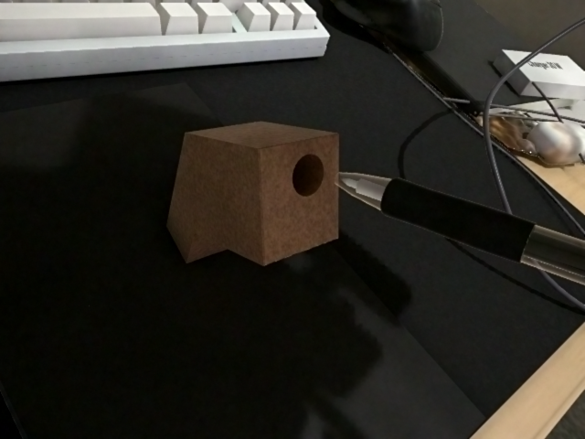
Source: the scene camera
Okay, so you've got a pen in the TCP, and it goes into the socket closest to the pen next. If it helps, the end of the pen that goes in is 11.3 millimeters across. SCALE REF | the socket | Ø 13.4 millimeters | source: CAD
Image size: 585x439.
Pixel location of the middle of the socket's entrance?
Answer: [308, 175]
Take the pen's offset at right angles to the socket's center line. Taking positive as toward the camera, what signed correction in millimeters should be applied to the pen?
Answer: +0.8 mm
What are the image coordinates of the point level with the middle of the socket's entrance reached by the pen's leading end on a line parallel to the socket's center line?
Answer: [311, 171]
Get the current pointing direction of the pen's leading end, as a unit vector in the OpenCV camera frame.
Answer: [-0.82, -0.33, 0.47]
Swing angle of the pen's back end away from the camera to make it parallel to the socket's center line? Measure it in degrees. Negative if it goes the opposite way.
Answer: -17
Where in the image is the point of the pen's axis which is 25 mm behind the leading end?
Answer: [415, 204]
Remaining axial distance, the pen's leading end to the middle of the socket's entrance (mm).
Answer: 11.3 mm
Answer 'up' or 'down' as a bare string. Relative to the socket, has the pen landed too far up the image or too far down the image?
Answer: up
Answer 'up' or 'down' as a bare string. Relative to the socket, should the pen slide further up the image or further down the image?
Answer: down
